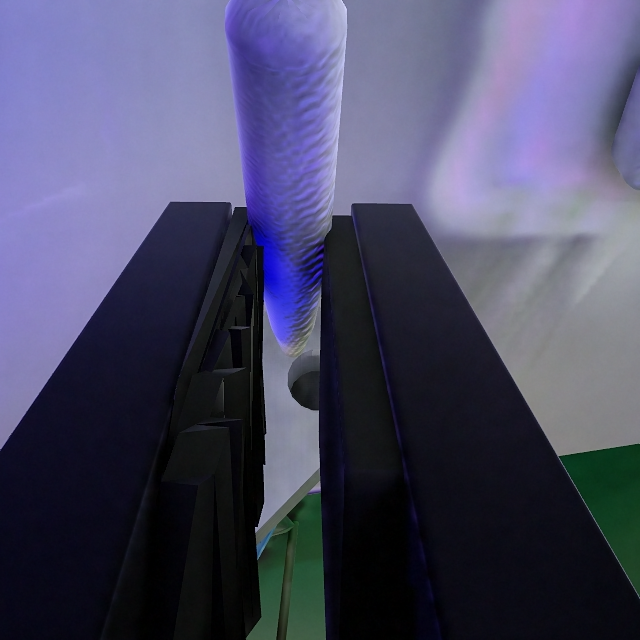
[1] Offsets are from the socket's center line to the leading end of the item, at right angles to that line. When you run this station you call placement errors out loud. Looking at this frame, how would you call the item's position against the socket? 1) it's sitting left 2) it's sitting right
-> 1
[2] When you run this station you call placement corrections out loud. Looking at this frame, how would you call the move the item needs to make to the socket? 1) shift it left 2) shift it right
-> 2
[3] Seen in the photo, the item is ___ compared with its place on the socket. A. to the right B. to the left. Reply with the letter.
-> B
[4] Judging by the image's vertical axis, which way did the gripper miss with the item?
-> Up
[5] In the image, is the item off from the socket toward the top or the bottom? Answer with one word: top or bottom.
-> top
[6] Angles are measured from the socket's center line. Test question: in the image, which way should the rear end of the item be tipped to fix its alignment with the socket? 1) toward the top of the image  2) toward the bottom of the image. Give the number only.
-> 2
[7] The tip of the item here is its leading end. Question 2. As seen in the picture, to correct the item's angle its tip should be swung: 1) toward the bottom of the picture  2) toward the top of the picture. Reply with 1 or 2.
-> 2
